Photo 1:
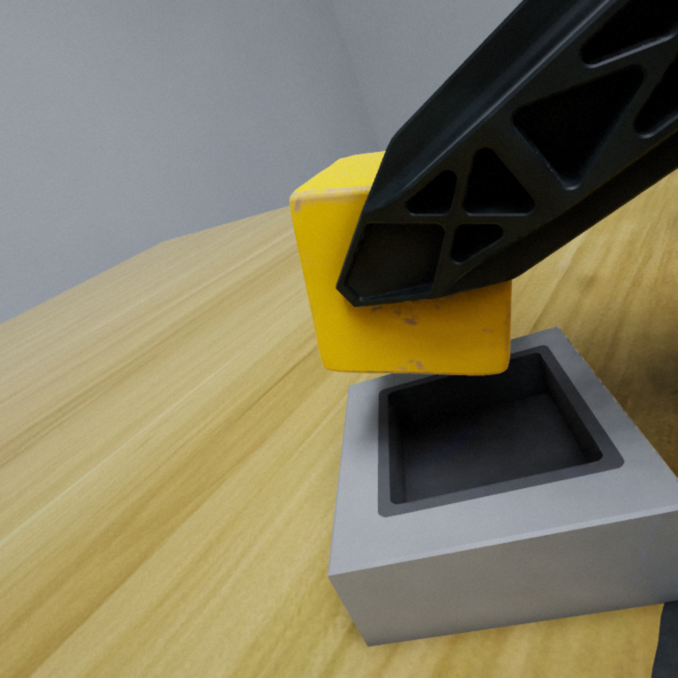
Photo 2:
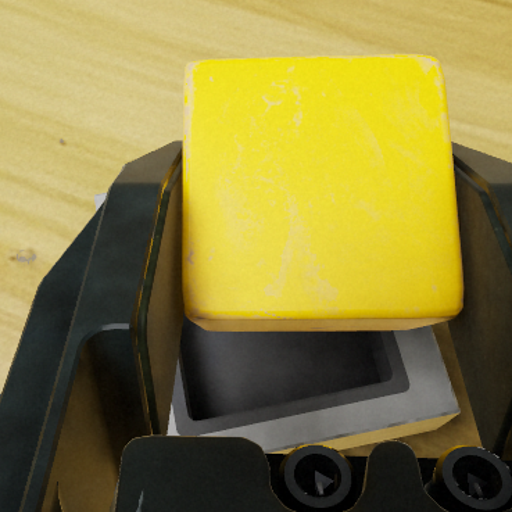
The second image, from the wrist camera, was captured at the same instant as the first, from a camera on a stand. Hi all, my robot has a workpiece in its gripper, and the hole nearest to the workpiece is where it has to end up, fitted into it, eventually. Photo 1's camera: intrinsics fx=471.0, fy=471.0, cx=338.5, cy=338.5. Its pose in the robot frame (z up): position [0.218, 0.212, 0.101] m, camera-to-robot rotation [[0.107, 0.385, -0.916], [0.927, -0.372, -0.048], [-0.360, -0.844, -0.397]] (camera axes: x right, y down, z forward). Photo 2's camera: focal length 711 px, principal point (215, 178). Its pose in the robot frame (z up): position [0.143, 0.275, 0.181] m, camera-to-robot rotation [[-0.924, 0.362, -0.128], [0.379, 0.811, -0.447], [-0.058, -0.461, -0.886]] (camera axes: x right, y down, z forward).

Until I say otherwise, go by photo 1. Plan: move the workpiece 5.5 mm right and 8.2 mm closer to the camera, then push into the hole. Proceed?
Not yet. Swing the workpiece's top 13° left and 3° farther from the camera, pivoting on its bottom. Twist it 11° counterclockwise, as seen from its top. Then make that move, and push it straight in.
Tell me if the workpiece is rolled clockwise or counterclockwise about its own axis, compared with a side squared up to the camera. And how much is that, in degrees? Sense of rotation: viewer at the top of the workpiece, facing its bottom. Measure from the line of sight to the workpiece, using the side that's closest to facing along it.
Clockwise, 9°
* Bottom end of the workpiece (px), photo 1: (420, 331)
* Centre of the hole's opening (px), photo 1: (473, 419)
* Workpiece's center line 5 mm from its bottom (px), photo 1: (419, 313)
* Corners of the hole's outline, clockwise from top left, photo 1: (387, 393), (538, 351), (606, 459), (390, 506)
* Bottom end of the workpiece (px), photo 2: (302, 229)
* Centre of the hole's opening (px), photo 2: (268, 301)
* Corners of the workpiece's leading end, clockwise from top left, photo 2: (202, 136), (396, 132), (410, 330), (202, 332)
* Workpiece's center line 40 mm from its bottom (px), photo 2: (317, 180)
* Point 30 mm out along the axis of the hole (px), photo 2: (270, 252)
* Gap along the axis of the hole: 23.9 mm
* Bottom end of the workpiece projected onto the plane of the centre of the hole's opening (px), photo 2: (296, 270)
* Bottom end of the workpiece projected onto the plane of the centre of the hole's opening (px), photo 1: (446, 406)
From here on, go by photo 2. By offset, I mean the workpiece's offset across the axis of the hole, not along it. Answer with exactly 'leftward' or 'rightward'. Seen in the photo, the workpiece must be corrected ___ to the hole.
leftward
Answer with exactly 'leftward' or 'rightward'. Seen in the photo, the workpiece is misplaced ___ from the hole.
rightward
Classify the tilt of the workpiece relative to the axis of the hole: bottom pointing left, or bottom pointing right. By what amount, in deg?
Left, 1°
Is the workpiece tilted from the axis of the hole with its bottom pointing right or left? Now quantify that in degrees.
Left, 1°
